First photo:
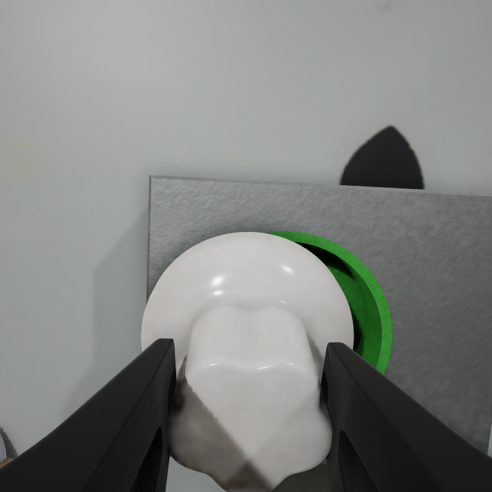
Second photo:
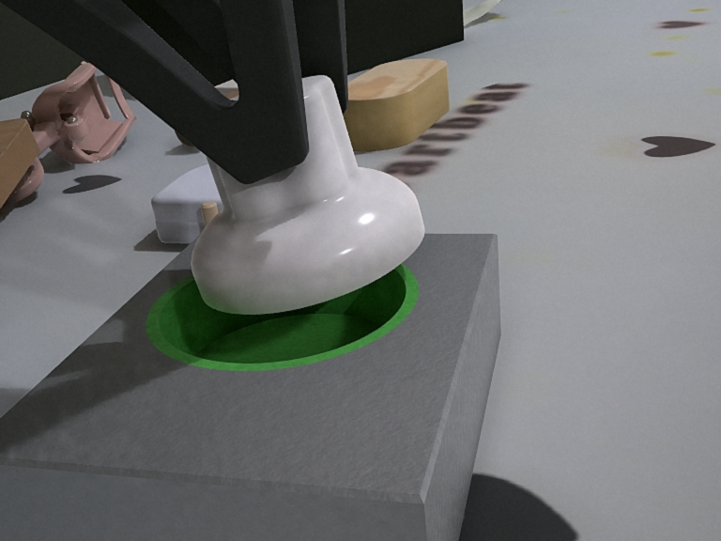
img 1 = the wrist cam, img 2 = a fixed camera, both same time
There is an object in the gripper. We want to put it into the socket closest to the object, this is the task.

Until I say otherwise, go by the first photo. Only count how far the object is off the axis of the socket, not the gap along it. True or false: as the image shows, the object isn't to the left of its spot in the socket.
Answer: False
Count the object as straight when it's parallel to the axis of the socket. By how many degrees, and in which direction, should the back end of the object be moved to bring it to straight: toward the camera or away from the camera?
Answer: 10°, toward the camera
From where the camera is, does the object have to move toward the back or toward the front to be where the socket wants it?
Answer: back
